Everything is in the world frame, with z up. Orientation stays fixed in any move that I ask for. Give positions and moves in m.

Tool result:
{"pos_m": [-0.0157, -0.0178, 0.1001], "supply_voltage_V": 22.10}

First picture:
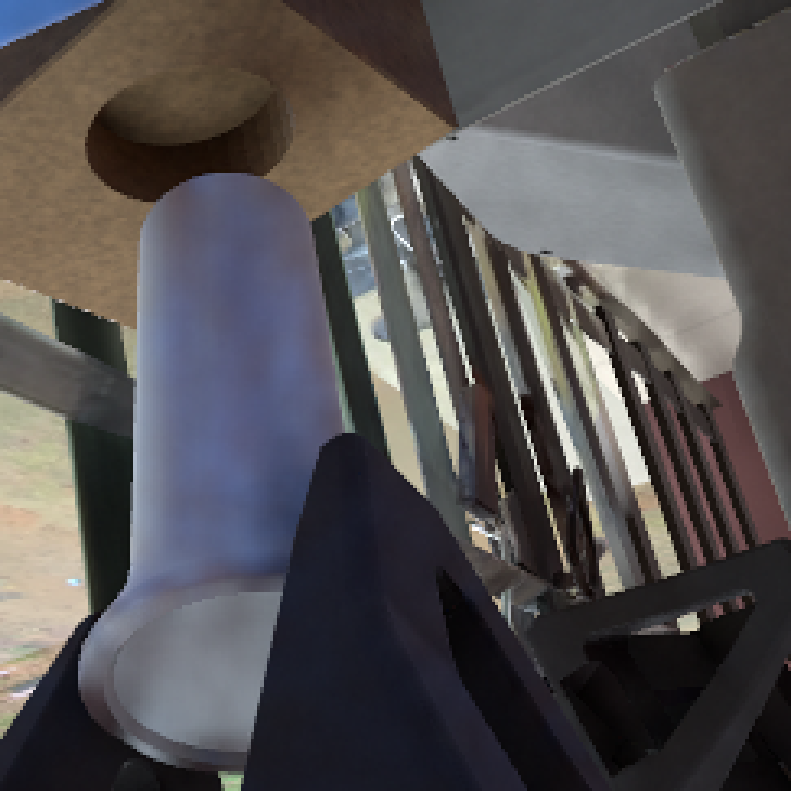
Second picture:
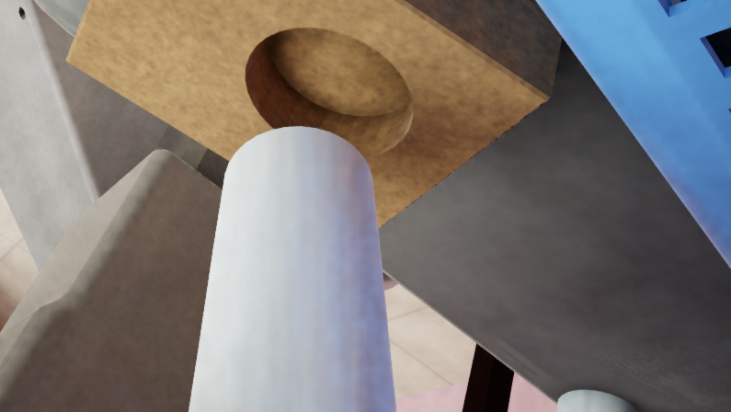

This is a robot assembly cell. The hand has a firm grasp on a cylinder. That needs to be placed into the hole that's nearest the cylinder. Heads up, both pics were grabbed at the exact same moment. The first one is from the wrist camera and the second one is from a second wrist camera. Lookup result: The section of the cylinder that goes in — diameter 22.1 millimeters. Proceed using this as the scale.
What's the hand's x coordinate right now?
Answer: -0.0157
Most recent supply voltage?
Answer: 22.10 V
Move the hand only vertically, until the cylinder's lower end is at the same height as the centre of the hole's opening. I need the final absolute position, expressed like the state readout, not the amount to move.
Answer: [-0.0157, -0.0178, 0.0829]
